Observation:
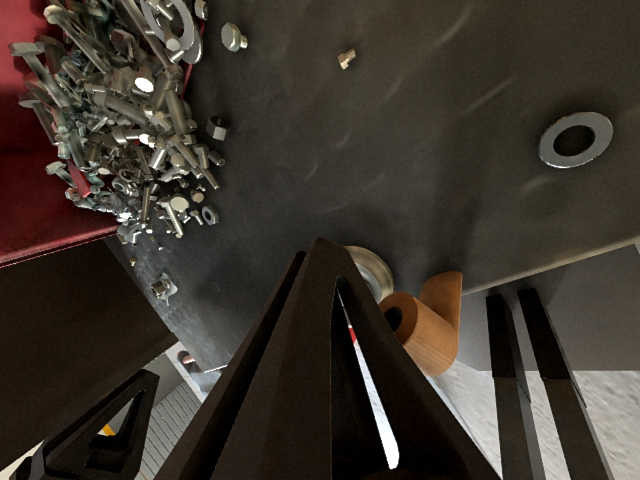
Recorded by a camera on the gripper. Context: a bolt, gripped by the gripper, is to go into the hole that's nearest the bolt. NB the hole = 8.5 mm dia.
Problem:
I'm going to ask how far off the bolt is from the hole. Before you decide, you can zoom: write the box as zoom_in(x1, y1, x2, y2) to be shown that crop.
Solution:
zoom_in(330, 230, 430, 330)
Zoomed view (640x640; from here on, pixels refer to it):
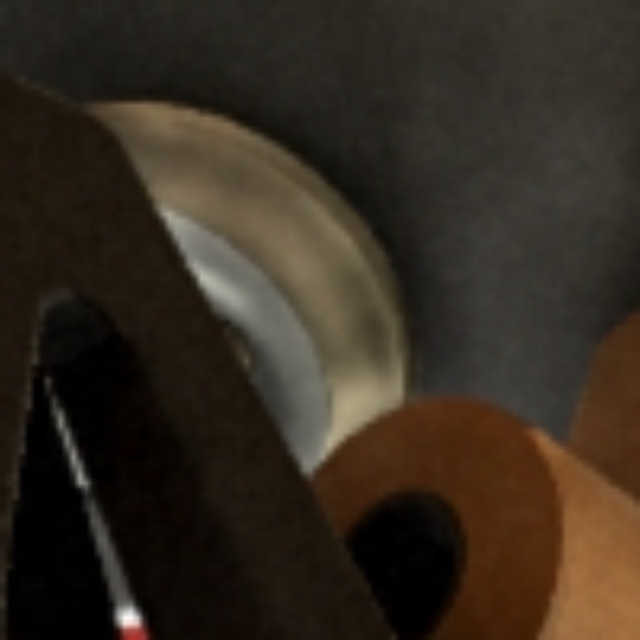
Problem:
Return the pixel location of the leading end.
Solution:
(226, 375)
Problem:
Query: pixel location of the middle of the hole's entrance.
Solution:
(393, 572)
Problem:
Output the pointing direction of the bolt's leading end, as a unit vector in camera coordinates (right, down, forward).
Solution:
[0.77, 0.50, 0.39]
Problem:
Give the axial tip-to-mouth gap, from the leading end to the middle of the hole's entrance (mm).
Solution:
8.9 mm
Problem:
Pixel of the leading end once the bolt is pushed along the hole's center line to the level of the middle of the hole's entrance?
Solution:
(326, 444)
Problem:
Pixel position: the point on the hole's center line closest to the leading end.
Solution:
(281, 498)
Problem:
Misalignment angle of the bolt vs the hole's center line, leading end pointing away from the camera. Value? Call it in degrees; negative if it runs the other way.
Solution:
+7
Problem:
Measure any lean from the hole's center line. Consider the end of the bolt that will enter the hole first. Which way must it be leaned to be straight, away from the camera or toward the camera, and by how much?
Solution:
Toward the camera, 7°
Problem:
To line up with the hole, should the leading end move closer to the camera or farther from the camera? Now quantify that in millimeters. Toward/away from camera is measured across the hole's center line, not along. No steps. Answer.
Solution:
Closer, 11.2 mm
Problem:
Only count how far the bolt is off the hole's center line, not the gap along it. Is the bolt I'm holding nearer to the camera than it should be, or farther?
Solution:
It's farther than it should be.
